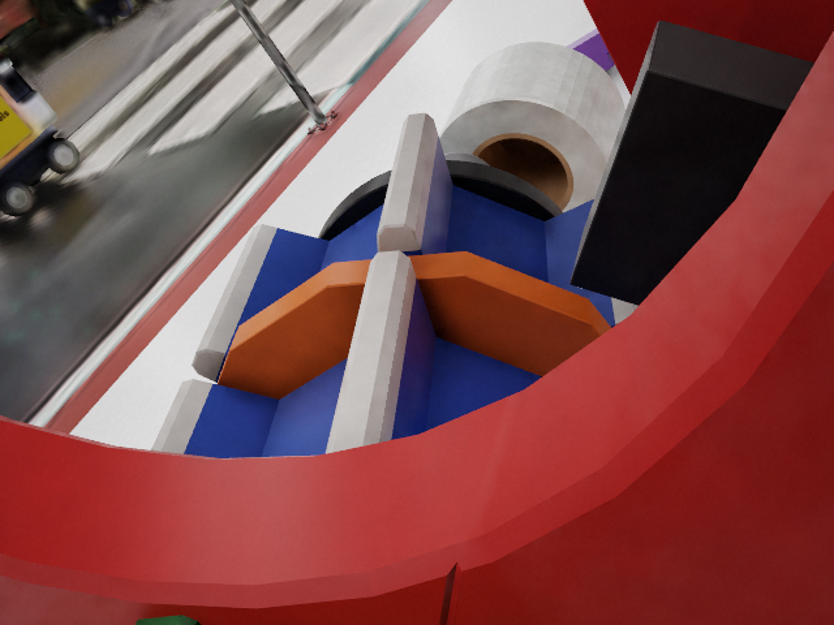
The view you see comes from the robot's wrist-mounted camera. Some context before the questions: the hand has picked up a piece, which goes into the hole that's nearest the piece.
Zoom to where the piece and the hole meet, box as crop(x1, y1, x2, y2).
crop(250, 90, 630, 470)
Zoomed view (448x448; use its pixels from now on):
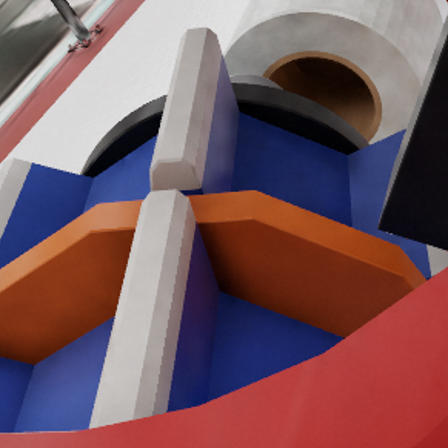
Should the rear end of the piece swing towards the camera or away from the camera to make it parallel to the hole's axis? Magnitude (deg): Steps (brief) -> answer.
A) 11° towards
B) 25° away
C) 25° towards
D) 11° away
If it were straight, the piece would be seen about 37° from end-on
It's seen about 26° from end-on
Its rear end leans 37 - 26 = 11° towards the camera, so its leading end points away from the camera
Answer: D
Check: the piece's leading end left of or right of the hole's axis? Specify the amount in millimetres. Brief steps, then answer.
Leading end at x=246, y=116, hole at x=318, y=106
Gap along the axis ≈ 3.9 mm
Pushed straight in, it lands at x=251, y=104
Its miss has a component of 62.7 px left
Scale that way ≈ 5.51 px/mm
Offset = 62.7 / 5.51 = 11.4 mm
Answer: left, 11.4 mm
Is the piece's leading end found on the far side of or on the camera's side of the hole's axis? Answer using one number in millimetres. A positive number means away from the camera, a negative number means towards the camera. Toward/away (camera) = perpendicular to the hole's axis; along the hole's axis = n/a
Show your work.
Leading end at x=246, y=116, hole at x=318, y=106
Gap along the axis ≈ 3.9 mm
Pushed straight in, it lands at x=251, y=104
Its miss has a component of 22.5 px away from the camera
Scale that way ≈ 4.48 px/mm
Offset = 22.5 / 4.48 = 5.0 mm
Answer: 5.0
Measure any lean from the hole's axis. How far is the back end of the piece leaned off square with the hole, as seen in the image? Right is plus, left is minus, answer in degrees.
8°
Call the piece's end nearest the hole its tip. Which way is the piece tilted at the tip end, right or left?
Left
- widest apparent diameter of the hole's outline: 115 px
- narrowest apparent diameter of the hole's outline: 94 px
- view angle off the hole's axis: 36°
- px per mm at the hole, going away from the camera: 4.6
